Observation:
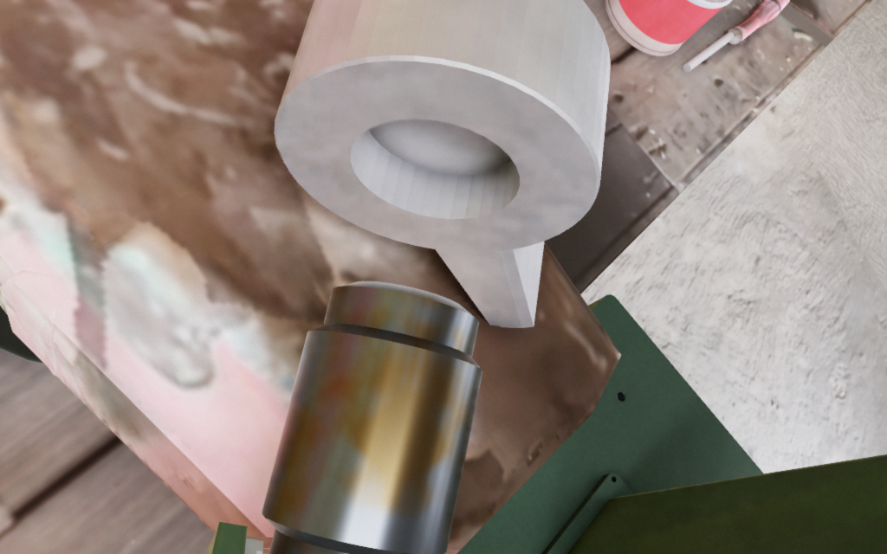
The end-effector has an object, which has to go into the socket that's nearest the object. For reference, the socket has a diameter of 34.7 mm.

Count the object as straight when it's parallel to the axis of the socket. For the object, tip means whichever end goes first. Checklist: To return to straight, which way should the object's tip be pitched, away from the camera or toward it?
The tip should be pitched 13° away from the camera.
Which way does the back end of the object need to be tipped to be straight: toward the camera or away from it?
The back end needs to be tipped toward the camera.
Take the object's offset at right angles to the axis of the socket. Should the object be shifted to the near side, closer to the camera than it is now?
Yes
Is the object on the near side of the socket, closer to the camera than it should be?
No
